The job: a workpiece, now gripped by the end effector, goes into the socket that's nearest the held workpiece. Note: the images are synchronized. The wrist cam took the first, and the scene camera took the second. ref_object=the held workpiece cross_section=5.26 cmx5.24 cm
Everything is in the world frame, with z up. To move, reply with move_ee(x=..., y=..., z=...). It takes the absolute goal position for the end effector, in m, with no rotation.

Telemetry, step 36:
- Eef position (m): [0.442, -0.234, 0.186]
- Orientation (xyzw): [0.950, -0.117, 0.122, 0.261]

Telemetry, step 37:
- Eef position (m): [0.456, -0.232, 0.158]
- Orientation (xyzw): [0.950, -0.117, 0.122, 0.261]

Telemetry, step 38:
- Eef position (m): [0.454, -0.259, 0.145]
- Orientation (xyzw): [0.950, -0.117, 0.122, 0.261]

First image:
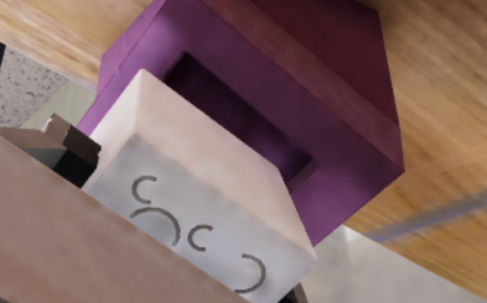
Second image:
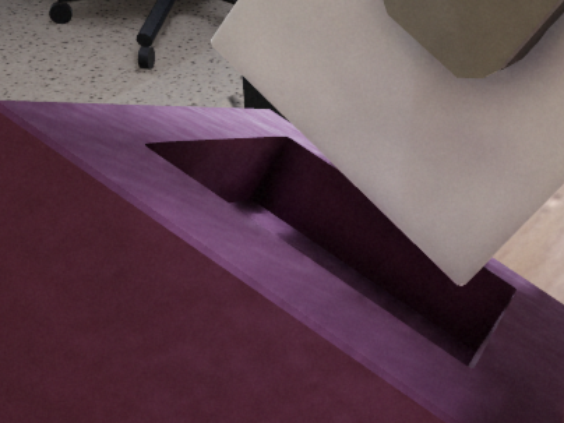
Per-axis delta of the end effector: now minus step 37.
[-0.002, -0.027, -0.013]
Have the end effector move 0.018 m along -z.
move_ee(x=0.454, y=-0.259, z=0.127)
